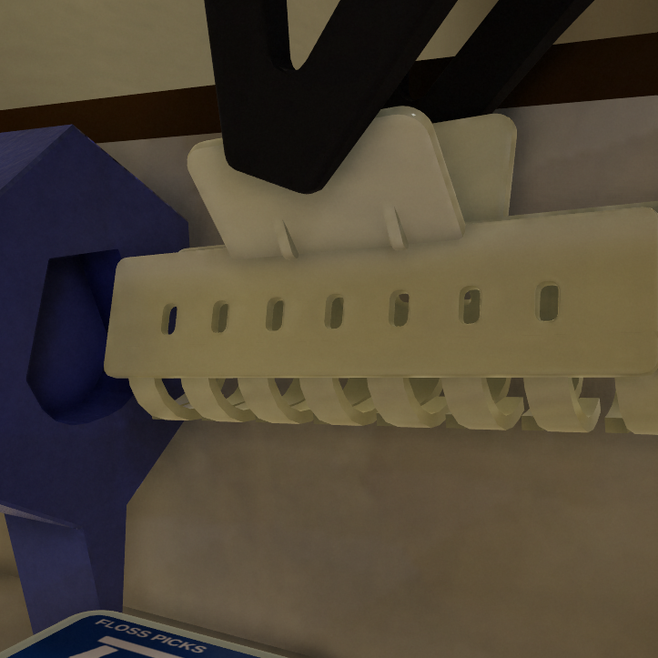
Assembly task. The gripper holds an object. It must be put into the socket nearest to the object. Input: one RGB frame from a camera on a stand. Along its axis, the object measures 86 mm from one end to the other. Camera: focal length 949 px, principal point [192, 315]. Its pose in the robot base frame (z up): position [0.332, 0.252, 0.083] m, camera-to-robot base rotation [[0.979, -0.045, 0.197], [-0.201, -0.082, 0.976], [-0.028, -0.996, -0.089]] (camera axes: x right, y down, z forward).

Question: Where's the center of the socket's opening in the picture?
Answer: [91, 337]
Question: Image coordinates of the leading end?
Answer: [156, 334]
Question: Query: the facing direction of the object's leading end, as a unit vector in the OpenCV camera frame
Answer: [-0.81, 0.04, 0.58]
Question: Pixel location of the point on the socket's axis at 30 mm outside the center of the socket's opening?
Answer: [225, 344]
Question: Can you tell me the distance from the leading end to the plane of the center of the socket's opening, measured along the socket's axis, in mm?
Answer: 12 mm
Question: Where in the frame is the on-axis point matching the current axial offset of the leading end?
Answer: [142, 339]
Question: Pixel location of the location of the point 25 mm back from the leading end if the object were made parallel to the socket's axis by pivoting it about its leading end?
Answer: [274, 340]
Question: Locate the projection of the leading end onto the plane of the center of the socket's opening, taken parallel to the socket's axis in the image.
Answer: [106, 331]
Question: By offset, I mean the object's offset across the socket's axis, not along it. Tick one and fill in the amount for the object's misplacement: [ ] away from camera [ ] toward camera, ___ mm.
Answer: Away from camera, 4 mm
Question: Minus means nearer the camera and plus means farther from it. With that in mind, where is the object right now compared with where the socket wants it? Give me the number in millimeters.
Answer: +4 mm
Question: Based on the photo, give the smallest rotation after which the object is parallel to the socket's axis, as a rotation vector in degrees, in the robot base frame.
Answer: [3, 3, 0]
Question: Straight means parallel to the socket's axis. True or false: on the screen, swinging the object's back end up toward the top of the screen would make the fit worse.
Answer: True
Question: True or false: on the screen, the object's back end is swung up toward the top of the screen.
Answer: True
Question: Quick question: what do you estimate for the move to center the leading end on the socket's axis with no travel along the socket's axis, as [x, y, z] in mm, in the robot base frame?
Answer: [-3.2, -3.0, -0.6]
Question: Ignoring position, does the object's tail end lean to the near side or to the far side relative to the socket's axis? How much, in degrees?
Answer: Near side, 0.6°
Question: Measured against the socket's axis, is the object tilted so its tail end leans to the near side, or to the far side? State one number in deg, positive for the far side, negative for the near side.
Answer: -0.6
